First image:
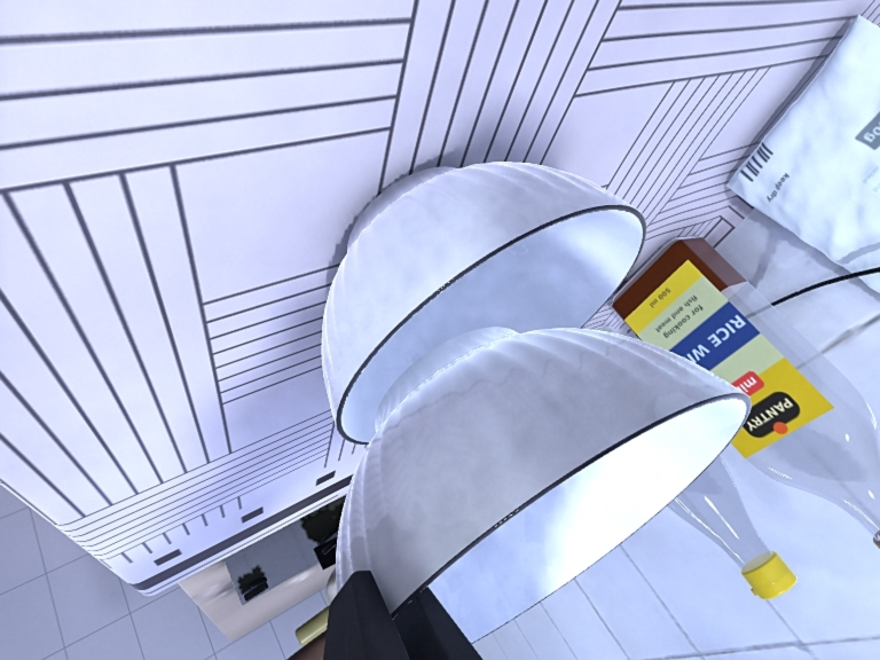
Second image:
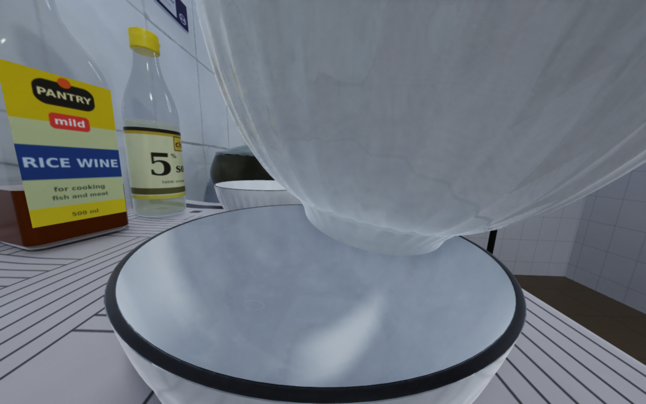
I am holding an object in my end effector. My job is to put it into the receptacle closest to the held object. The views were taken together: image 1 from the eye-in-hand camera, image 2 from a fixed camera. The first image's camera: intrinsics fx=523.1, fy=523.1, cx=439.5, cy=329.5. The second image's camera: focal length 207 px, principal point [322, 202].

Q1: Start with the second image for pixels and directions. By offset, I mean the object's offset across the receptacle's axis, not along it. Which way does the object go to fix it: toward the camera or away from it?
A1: Toward the camera, 8.4 mm.
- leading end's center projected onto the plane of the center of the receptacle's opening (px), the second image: [369, 230]
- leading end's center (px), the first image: [454, 391]
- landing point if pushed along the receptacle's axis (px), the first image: [443, 374]
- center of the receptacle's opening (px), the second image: [319, 233]
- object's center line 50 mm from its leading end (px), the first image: [551, 533]
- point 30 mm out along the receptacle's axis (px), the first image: [554, 418]
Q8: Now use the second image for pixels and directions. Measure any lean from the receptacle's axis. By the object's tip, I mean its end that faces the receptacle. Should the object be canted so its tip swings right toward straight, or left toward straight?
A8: Right
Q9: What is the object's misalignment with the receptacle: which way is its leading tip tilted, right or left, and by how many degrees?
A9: Left, 6 degrees
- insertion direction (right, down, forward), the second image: [-0.04, 0.98, 0.18]
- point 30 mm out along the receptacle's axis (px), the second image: [322, 154]
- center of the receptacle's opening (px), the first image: [498, 343]
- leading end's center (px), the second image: [370, 215]
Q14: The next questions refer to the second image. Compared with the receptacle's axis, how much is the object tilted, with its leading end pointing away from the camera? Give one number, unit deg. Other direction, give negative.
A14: 10
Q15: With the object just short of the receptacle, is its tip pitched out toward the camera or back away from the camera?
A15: Back away from the camera
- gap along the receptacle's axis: 6.6 mm
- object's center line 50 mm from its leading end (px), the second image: [402, 76]
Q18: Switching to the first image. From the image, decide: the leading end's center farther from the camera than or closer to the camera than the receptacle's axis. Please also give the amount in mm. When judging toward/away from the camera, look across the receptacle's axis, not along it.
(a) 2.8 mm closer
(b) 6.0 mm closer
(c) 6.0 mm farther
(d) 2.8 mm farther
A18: b
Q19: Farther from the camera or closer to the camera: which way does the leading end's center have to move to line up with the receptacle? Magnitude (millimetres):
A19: farther, 6.0 mm
